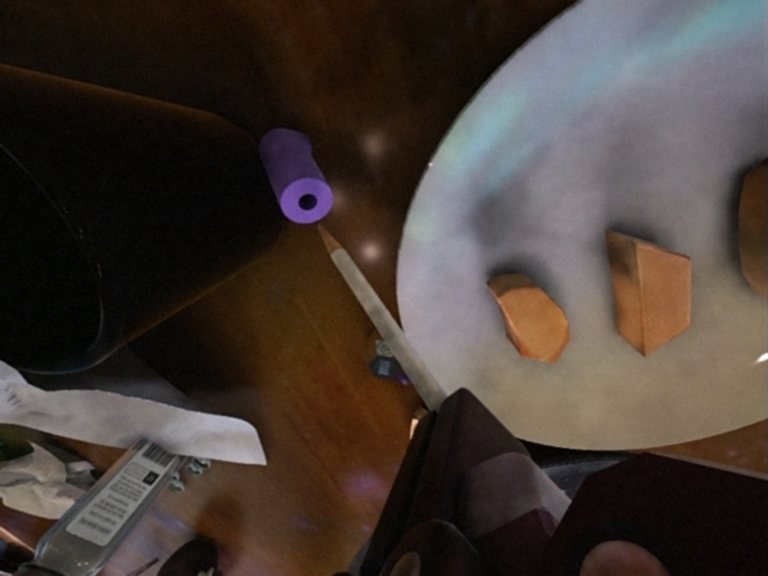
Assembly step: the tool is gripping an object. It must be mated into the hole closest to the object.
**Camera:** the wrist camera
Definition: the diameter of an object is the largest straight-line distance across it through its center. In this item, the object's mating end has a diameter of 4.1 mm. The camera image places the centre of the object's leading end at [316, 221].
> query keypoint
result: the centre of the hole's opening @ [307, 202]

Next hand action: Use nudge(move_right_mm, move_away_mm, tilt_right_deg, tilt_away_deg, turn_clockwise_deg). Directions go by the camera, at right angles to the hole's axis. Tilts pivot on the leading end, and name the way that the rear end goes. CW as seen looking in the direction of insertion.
nudge(0.4, -6.1, -6, 1, 0)
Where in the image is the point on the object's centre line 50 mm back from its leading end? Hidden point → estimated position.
[379, 315]
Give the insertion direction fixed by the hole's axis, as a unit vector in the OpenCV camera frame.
[-0.43, -0.75, 0.49]
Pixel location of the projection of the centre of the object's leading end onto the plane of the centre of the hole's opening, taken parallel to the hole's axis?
[312, 214]
